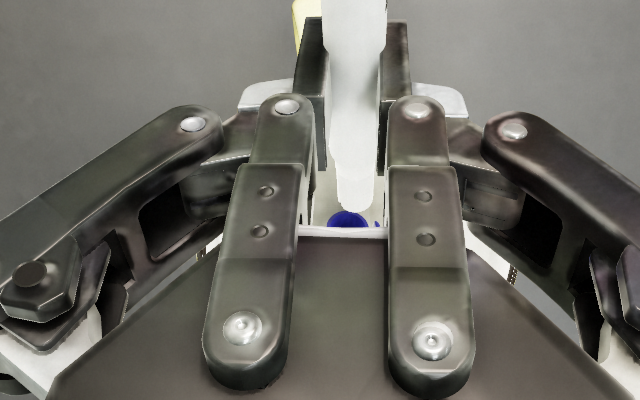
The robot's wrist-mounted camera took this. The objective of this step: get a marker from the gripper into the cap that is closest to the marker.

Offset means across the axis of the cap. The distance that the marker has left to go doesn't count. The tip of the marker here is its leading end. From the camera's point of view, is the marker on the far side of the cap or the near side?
The far side
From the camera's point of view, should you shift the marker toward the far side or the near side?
The near side
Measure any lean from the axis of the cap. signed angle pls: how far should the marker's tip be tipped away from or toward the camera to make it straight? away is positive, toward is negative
-3°
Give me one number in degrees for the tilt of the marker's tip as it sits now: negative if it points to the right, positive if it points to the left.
-8°
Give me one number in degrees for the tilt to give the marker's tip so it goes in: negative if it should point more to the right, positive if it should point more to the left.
+8°
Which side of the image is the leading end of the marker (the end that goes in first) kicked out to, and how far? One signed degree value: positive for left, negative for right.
-8°
